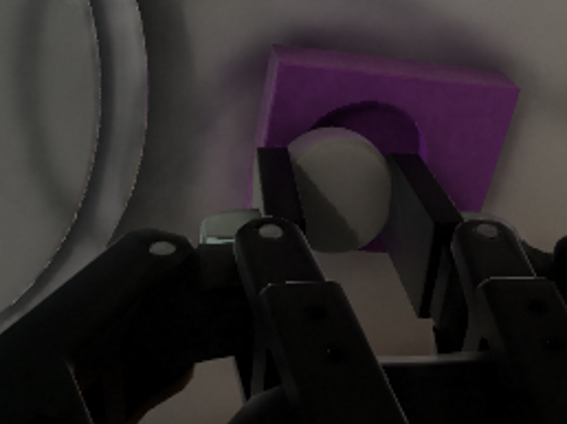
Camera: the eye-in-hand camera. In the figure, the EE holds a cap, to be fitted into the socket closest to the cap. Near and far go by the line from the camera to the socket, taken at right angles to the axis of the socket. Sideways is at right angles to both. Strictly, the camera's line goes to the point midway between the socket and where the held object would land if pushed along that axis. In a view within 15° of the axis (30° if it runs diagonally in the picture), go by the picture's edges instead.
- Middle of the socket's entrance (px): (360, 165)
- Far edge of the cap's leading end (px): (353, 237)
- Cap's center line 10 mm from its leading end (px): (338, 197)
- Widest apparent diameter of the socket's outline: 139 px
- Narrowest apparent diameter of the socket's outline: 116 px
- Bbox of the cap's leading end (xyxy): [268, 126, 386, 244]
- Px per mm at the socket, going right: 4.1
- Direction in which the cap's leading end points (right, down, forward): [-0.06, -0.14, 0.99]
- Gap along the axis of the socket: 4.7 mm
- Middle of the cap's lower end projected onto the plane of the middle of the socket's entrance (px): (324, 176)
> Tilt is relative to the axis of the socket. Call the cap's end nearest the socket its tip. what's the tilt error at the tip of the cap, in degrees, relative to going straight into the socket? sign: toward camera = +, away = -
-15°
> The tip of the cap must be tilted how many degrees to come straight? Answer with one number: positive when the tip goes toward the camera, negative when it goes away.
+15°
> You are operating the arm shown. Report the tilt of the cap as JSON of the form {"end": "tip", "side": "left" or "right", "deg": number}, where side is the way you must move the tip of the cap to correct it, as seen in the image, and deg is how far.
{"end": "tip", "side": "right", "deg": 8}
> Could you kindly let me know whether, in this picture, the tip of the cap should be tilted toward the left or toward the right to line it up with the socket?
The tip should be tilted toward the right.
